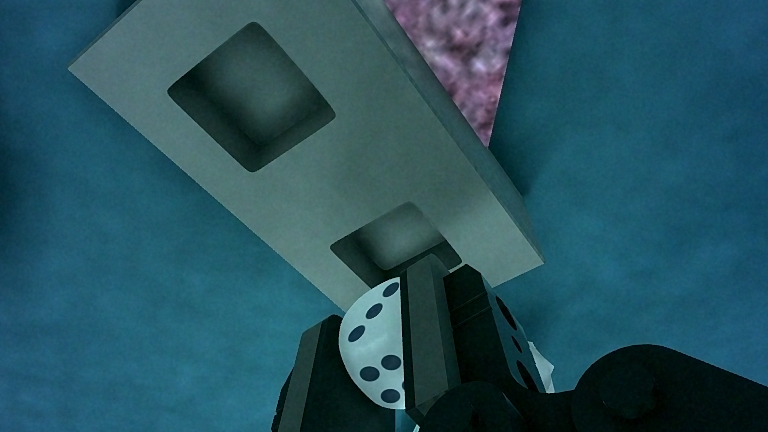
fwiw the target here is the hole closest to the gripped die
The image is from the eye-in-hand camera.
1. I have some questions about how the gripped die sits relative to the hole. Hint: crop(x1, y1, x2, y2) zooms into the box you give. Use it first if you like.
crop(220, 130, 520, 430)
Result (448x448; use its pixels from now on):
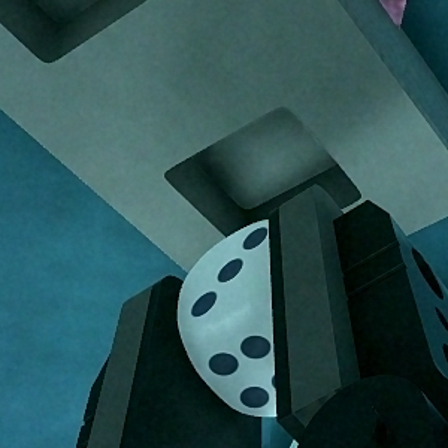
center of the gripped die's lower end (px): [267, 273]
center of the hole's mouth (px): [264, 185]
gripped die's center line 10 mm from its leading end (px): [270, 320]
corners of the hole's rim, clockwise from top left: [159, 174], [285, 102], [366, 197], [246, 257]
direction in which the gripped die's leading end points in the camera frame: [-0.01, -0.44, 0.90]
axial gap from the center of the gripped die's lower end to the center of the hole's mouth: 18 mm
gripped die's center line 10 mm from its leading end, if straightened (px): [269, 332]
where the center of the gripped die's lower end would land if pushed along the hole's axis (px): [262, 184]

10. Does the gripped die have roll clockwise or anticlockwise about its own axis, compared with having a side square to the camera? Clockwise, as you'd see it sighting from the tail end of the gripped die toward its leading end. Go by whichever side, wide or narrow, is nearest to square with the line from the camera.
anticlockwise

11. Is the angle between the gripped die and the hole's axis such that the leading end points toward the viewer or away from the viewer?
away

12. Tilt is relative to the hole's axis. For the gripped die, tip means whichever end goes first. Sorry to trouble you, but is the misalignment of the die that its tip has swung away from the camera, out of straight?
Yes

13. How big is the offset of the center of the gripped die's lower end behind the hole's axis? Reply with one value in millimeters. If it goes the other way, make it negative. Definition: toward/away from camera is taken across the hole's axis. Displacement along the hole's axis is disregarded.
0

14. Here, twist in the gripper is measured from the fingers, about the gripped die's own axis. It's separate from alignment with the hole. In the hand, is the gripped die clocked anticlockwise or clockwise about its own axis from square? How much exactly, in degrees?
1.2° clockwise
